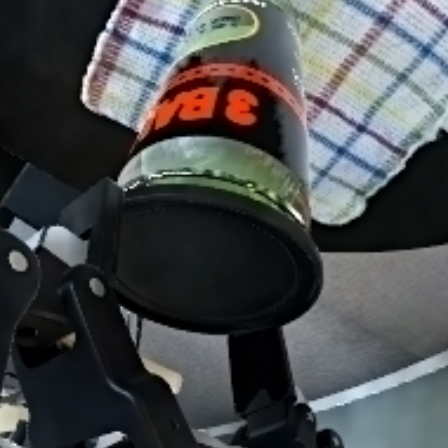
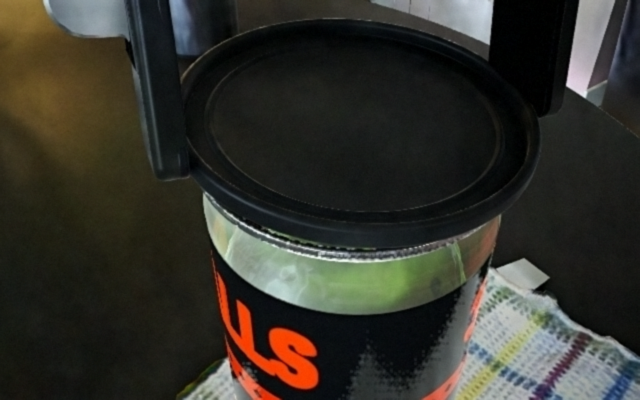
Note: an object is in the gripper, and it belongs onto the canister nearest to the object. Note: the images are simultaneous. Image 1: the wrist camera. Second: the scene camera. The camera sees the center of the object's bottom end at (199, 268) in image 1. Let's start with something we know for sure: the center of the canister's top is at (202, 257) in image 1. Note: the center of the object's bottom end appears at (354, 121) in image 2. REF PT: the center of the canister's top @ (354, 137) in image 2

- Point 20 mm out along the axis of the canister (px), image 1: (191, 306)
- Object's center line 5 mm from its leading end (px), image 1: (196, 280)
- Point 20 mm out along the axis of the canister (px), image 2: (357, 60)
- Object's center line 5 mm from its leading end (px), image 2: (356, 102)
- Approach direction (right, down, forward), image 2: [0.00, 0.75, 0.66]
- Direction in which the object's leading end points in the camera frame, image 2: [-0.06, 0.74, 0.67]
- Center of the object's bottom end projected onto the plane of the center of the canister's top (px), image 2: (353, 138)
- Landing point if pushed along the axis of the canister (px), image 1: (201, 257)

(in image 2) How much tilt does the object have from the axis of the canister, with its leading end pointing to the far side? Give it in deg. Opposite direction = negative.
+1

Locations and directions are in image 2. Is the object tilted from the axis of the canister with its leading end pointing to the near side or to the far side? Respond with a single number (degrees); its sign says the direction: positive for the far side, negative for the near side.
+1

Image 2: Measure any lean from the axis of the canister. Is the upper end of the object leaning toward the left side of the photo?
No
